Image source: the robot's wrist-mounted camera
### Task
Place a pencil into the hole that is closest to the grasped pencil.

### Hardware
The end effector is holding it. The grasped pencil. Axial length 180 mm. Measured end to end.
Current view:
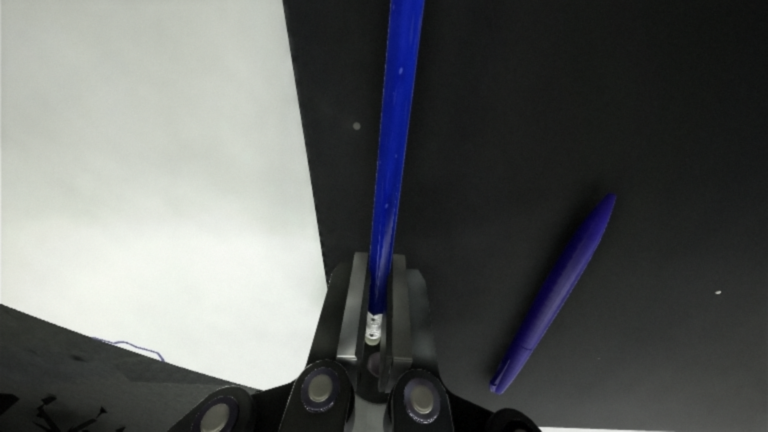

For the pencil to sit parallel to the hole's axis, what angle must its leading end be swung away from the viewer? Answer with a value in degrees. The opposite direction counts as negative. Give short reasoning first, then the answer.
Leading end at (372,341)
50 mm back along its center line: (384,226)
If it were straight, that would be at (378,234)
The difference has a component of 9.4 px away from the viewer
At about 1.88 px/mm, that's 9.4 / 1.88 = 5.0 mm
Its rear end leans asin(5.0 / 50) = 6° that way, so its leading end points toward the viewer
So: +6
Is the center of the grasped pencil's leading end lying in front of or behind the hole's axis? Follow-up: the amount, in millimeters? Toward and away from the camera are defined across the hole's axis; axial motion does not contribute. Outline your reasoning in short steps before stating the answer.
Leading end at (372,341), hole at (379,363)
Gap along the axis ≈ 8.9 mm
Pushed straight in, it lands at (371,354)
Its miss has a component of 8.5 px away from the viewer
Scale that way ≈ 2.55 px/mm
Offset = 8.5 / 2.55 = 3.3 mm
So: 3.3 mm behind
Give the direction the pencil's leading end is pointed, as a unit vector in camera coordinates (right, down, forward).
[-0.09, 0.91, 0.41]
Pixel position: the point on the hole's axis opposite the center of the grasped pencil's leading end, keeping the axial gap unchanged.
(380,350)
